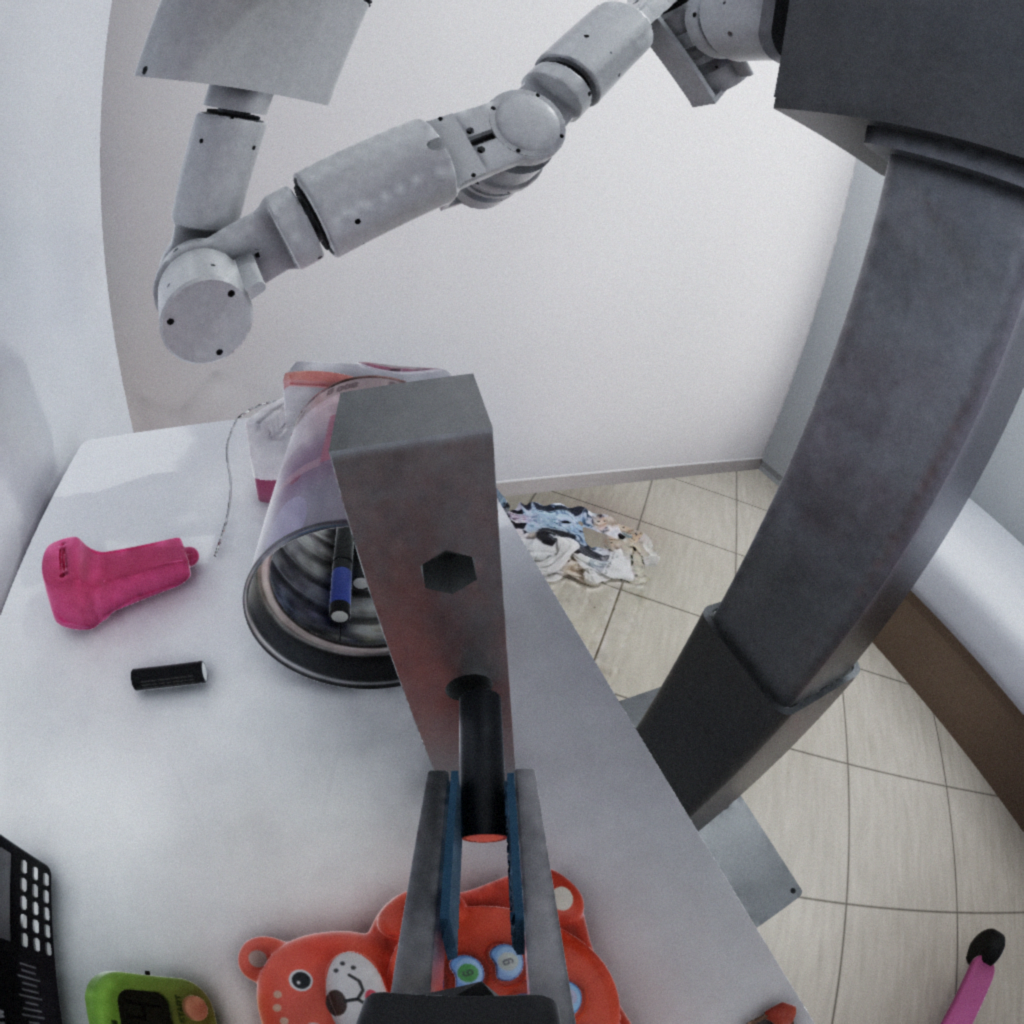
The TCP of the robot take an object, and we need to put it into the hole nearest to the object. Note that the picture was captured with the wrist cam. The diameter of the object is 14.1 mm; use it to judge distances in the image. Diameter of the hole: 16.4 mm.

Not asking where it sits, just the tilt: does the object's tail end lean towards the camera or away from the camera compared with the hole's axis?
away
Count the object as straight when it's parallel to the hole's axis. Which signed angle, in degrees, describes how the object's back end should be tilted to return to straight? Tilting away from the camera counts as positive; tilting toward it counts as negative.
-4°
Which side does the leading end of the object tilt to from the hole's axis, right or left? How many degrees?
right, 8 deg
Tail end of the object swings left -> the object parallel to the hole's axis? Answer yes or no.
no
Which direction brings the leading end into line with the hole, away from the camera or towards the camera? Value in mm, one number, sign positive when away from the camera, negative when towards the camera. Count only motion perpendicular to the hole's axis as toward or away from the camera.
-1
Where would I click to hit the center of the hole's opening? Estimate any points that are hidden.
(469, 688)
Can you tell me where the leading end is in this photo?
(480, 694)
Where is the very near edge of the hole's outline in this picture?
(466, 674)
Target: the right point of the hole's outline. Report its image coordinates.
(492, 683)
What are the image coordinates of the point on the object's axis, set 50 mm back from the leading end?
(484, 837)
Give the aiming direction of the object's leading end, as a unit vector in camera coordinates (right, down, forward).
[-0.06, -0.67, 0.74]
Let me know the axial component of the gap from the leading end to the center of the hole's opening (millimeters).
3 mm
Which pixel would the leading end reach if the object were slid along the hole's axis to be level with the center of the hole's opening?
(478, 687)
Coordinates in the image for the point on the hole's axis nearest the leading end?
(470, 695)
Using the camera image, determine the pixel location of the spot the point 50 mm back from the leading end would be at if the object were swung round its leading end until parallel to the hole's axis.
(508, 831)
